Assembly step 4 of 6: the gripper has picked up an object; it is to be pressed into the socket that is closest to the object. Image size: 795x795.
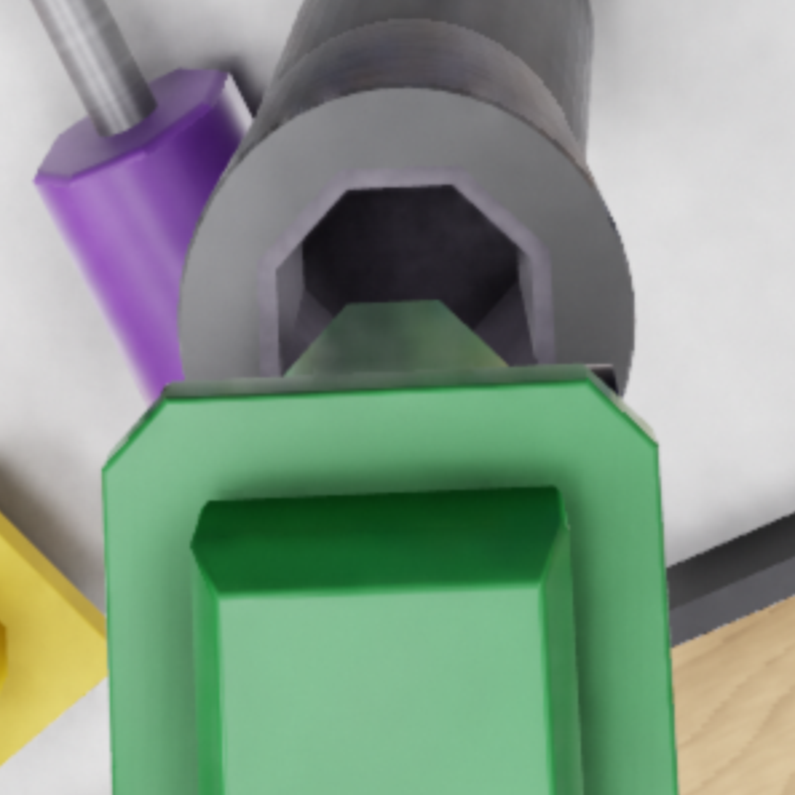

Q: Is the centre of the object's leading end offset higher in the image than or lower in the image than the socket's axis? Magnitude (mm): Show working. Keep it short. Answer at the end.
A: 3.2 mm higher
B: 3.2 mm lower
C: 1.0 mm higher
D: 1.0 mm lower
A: Leading end at (398, 415), socket at (405, 318)
Gap along the axis ≈ 10.4 mm
Pushed straight in, it lands at (400, 371)
Its miss has a component of 53.1 px toward the bottom of the picture
Scale that way ≈ 16.45 px/mm
Offset = 53.1 / 16.45 = 3.2 mm
Answer: B
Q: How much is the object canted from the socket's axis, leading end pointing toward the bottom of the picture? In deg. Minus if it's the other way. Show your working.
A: Leading end at (398, 415)
30 mm back along its center line: (392, 602)
If it were straight, that would be at (390, 589)
The difference has a component of 13.3 px toward the bottom of the picture
At about 23.31 px/mm, that's 13.3 / 23.31 = 0.6 mm
Its tail end leans asin(0.6 / 30) = 1° that way, so its leading end points toward the top of the picture
Answer: -1
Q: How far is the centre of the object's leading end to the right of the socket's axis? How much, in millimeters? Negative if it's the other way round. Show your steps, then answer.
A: Leading end at (398, 415), socket at (405, 318)
Gap along the axis ≈ 10.4 mm
Pushed straight in, it lands at (400, 371)
Its miss has a component of 5.6 px to the left
Scale that way ≈ 15.83 px/mm
Offset = 5.6 / 15.83 = 0.4 mm
Answer: -0.4
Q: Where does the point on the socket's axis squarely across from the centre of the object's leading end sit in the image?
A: (404, 357)
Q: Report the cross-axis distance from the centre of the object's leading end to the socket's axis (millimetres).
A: 3.2 mm
